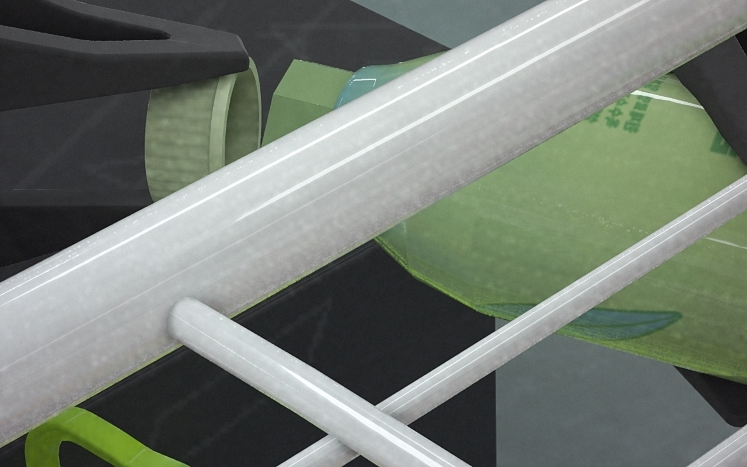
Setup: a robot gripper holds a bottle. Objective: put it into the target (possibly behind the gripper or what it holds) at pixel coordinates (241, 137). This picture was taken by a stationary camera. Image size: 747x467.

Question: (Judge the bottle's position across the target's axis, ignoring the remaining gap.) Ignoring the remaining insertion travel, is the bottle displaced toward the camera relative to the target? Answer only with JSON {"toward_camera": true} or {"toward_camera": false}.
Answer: {"toward_camera": true}
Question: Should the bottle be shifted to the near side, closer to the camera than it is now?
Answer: No
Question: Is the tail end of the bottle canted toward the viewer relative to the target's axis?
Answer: yes
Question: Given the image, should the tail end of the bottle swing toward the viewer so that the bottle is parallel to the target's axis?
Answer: no
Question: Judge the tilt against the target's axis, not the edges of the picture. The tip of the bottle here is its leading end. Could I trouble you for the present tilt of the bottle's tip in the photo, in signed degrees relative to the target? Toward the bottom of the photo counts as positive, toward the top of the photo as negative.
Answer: -9.1°
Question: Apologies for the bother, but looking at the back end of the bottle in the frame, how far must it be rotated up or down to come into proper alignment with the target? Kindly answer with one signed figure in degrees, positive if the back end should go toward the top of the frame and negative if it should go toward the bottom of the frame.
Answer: +9.1°
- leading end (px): x=288, y=122
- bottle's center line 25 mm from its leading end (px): x=406, y=152
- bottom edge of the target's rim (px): x=235, y=208
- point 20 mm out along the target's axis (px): x=340, y=145
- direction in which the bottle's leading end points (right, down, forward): [-0.93, -0.24, 0.29]
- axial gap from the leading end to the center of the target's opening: 9.6 mm
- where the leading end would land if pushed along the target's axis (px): x=240, y=118
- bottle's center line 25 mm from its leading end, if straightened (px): x=413, y=132
